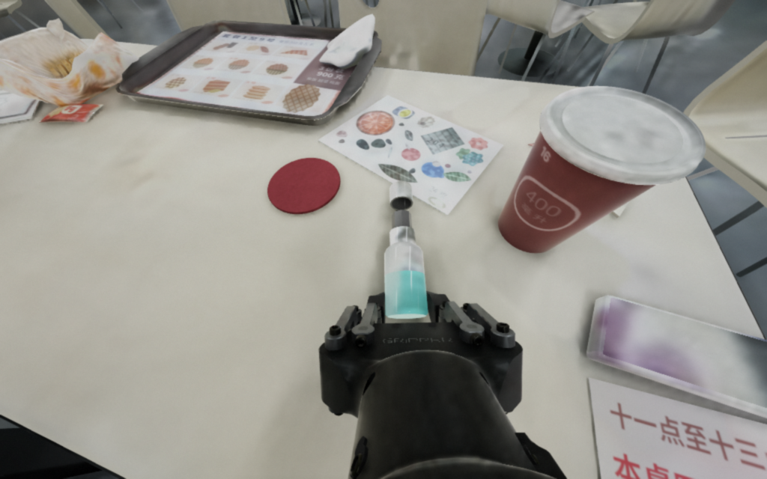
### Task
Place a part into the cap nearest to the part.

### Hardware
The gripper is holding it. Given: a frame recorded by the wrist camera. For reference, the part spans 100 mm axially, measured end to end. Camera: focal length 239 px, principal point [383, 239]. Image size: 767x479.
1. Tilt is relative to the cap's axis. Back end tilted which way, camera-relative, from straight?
Away from the camera.
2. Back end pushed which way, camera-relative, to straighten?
Toward the camera.
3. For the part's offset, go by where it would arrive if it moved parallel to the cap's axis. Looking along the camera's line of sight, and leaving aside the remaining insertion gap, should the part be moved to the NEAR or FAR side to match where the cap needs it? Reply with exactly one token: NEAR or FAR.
FAR
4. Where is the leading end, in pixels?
[401, 214]
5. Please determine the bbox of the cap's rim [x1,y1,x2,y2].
[391, 197, 411, 209]
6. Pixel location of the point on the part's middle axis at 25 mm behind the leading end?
[402, 236]
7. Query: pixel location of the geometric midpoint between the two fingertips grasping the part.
[404, 293]
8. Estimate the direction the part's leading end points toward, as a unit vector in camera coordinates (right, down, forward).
[-0.01, -0.91, 0.42]
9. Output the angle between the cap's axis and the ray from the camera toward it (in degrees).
52
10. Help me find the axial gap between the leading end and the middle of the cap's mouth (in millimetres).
19.4
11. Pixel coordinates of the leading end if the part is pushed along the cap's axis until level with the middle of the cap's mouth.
[400, 199]
